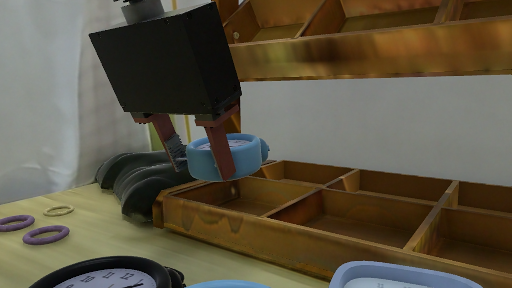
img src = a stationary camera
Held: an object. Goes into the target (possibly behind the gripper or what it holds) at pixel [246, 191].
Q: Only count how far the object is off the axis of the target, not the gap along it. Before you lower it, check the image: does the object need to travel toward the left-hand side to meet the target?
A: No

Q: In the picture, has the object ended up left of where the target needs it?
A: Yes

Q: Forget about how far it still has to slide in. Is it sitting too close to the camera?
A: No

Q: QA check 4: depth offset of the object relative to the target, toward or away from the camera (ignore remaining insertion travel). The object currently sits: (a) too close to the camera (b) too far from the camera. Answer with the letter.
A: b

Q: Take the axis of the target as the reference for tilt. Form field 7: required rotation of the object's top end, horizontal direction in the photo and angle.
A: Right, 4.8°

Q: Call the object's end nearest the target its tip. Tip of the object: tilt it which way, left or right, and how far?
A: 4.8° to the left

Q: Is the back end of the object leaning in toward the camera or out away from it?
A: toward

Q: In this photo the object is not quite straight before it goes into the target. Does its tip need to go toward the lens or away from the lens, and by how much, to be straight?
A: Toward the lens, 4.8°
